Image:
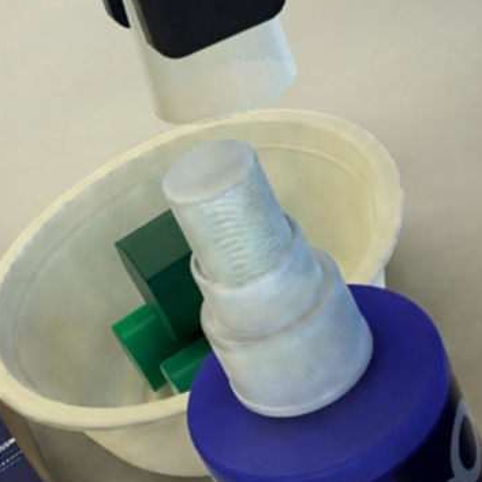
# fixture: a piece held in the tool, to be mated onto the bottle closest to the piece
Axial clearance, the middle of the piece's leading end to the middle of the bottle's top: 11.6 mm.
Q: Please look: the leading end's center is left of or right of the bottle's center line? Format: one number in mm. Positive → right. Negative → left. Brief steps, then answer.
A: Leading end at [225, 90], bottle at [206, 168]
Gap along the axis ≈ 11.6 mm
Pushed straight on, it lands at [250, 144]
Its miss has a component of 49.6 px right
Scale that way ≈ 5.87 px/mm
Offset = 49.6 / 5.87 = 8.4 mm
=> 8.4
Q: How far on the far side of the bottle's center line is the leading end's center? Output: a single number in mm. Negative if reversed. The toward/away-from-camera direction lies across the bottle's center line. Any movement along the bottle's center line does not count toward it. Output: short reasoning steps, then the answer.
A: Leading end at [225, 90], bottle at [206, 168]
Gap along the axis ≈ 11.6 mm
Pushed straight on, it lands at [250, 144]
Its miss has a component of 2.2 px farther from the camera
Scale that way ≈ 3.04 px/mm
Offset = 2.2 / 3.04 = 0.7 mm
=> 0.7
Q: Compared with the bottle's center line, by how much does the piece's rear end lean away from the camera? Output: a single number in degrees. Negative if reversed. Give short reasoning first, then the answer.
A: Leading end at [225, 90]
10 mm back along its center line: [207, 36]
If it were straight, that would be at [202, 41]
The difference has a component of 3.3 px farther from the camera
At about 2.68 px/mm, that's 3.3 / 2.68 = 1.2 mm
Its rear end leans asin(1.2 / 10) = 7° that way, so its leading end points closer to the camera
=> 7
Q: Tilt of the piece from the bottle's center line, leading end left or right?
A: Left
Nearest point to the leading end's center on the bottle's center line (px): [180, 114]
